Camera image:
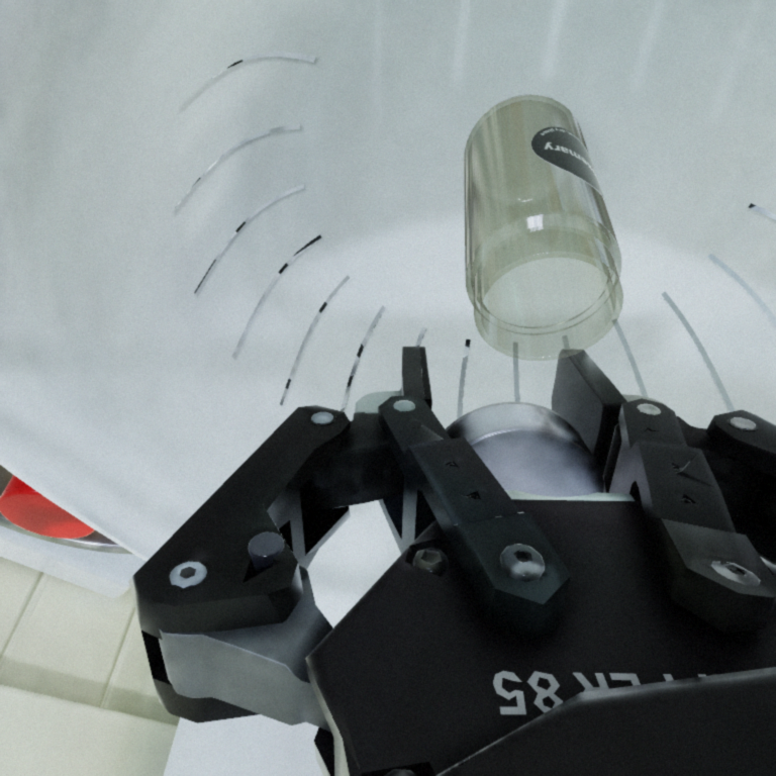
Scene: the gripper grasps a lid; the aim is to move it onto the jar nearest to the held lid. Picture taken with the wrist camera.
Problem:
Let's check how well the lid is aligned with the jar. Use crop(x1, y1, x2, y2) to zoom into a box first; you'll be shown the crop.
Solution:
crop(260, 120, 730, 590)
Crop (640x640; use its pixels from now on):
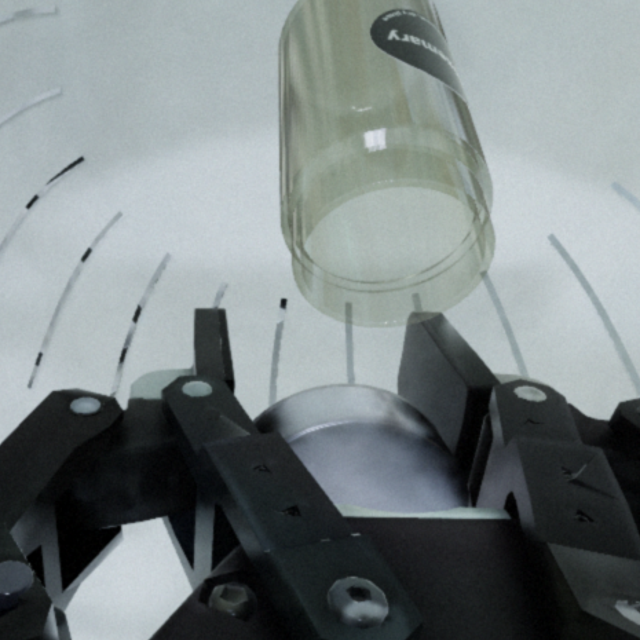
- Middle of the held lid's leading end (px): (334, 483)
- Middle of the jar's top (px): (391, 261)
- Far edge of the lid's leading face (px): (354, 569)
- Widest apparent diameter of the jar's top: 206 px
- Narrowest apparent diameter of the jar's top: 145 px
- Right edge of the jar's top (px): (496, 248)
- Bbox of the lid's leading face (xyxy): [221, 381, 447, 573]
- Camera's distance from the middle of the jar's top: 15.2 cm
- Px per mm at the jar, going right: 5.3
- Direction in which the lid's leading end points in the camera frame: [-0.01, -0.41, 0.91]
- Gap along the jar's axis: 33.6 mm
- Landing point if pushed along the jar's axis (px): (326, 356)
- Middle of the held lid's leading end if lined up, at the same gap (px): (411, 395)
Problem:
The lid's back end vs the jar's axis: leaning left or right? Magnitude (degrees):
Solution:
Right, 11°
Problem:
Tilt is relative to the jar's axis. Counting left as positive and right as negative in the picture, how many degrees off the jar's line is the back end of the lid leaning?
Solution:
-11°
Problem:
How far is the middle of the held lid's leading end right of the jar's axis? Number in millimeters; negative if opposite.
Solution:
-15.2
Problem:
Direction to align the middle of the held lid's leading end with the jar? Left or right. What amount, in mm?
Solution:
Right, 15.2 mm
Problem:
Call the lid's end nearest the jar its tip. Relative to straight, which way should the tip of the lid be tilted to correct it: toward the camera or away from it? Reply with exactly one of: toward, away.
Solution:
toward
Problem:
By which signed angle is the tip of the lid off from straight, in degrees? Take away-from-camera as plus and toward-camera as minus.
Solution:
+24°
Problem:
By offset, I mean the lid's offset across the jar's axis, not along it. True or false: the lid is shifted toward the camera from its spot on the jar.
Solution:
False
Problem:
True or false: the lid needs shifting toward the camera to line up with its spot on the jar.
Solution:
True
